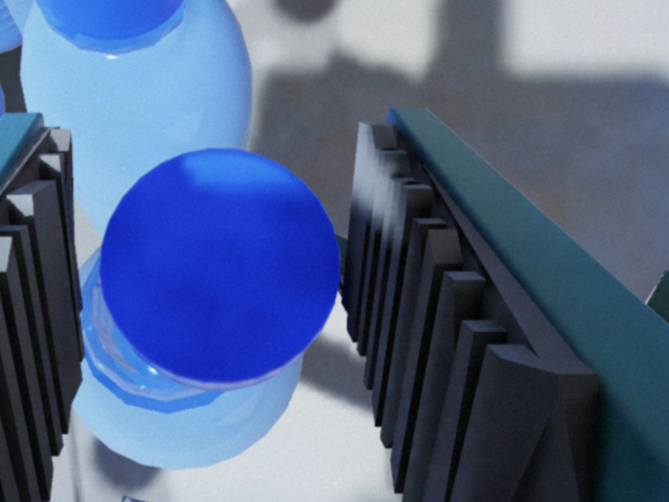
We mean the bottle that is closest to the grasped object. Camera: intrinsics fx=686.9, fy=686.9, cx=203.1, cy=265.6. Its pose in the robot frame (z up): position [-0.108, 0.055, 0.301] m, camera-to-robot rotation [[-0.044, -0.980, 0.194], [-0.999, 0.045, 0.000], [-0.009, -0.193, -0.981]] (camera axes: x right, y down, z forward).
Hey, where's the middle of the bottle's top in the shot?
[162, 305]
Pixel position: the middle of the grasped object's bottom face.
[218, 280]
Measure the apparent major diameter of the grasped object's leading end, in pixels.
218 px
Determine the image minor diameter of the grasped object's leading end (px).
212 px
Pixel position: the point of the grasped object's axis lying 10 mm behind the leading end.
[219, 265]
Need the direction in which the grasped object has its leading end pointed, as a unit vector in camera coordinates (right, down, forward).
[0.01, 0.21, 0.98]
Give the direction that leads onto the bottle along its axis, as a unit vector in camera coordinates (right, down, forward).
[0.01, 0.19, 0.98]
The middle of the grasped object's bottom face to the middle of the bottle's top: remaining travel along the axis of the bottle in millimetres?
Hard to tell when looking along the axis: roughly 0 to 11 mm. A side view would help.
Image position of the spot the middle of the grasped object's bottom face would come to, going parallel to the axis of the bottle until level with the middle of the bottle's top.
[218, 291]
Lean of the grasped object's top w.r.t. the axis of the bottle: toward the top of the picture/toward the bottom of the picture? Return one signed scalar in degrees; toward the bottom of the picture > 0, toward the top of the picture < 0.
-0.8
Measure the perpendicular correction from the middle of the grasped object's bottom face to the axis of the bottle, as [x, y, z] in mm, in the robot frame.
[-1.7, 8.2, 0.0]
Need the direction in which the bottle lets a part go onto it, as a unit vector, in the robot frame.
[0.00, 0.00, -1.00]
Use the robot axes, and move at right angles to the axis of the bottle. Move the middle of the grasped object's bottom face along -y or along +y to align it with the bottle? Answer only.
+y
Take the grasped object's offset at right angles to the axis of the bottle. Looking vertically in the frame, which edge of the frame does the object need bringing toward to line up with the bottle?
The bottom edge
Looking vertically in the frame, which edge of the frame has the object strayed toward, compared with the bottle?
The top edge
